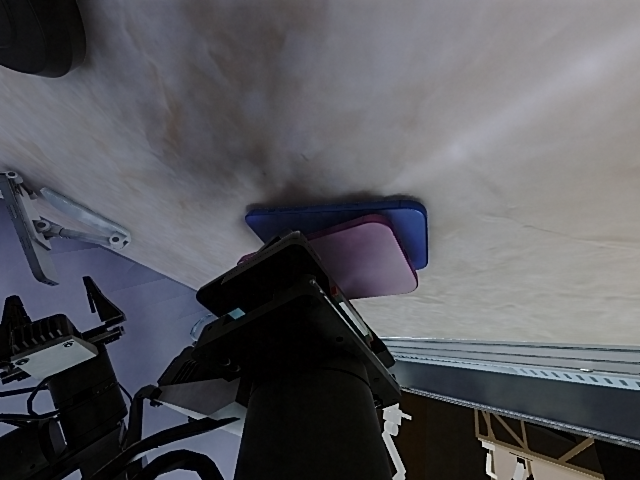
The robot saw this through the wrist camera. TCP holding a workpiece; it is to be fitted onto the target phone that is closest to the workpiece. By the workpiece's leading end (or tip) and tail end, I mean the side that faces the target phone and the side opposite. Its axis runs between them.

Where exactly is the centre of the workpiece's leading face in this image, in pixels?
(317, 268)

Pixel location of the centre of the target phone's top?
(328, 242)

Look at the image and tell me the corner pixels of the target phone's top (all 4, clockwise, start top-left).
(238, 214), (427, 206), (427, 272), (278, 260)

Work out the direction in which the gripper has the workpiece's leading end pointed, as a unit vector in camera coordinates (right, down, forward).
[0.27, -0.65, 0.71]

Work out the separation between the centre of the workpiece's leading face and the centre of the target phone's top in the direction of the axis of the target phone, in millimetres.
18.1 mm

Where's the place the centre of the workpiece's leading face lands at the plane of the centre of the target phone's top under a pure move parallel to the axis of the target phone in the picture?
(323, 251)

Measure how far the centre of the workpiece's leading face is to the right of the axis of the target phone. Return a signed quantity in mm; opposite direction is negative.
-1.0

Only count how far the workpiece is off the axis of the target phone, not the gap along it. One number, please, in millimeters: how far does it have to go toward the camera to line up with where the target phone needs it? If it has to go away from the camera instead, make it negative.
+16.7 mm

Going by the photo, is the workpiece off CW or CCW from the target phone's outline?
It's off 15° CCW.

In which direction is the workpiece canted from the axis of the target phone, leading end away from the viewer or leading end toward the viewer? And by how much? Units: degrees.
away, 13°
